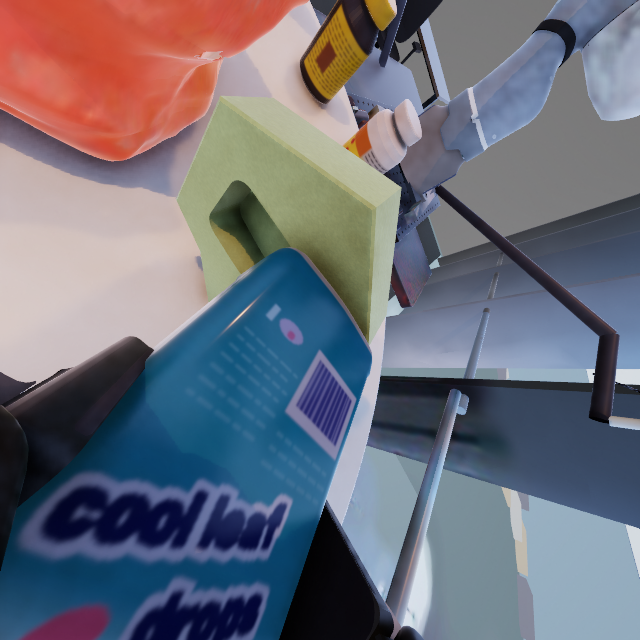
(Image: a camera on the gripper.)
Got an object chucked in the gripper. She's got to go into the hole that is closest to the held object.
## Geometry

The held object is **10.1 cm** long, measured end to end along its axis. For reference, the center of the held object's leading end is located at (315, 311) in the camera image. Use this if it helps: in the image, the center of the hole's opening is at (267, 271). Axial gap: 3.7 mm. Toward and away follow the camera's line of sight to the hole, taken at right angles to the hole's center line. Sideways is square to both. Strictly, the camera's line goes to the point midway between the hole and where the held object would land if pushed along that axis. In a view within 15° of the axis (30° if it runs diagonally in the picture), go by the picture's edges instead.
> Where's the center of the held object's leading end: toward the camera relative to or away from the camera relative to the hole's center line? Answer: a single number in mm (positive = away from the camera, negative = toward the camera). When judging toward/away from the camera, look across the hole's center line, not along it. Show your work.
Leading end at (315, 311), hole at (267, 271)
Gap along the axis ≈ 3.7 mm
Pushed straight in, it lands at (320, 306)
Its miss has a component of 16.3 px toward the camera
Scale that way ≈ 1.44 px/mm
Offset = 16.3 / 1.44 = 11.3 mm
Answer: -11.3
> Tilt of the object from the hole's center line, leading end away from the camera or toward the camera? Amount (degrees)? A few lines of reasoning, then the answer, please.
If it were straight, the object would be seen about 51° from end-on
It's seen about 49° from end-on
Its rear end leans 51 - 49 = 2° toward the camera, so its leading end points away from the camera
Answer: away, 2°
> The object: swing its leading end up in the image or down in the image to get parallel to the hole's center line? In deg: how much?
down, 6°
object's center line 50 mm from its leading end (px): (239, 425)
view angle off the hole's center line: 53°
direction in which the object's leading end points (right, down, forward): [0.41, -0.65, 0.64]
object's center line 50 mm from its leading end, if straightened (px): (222, 414)
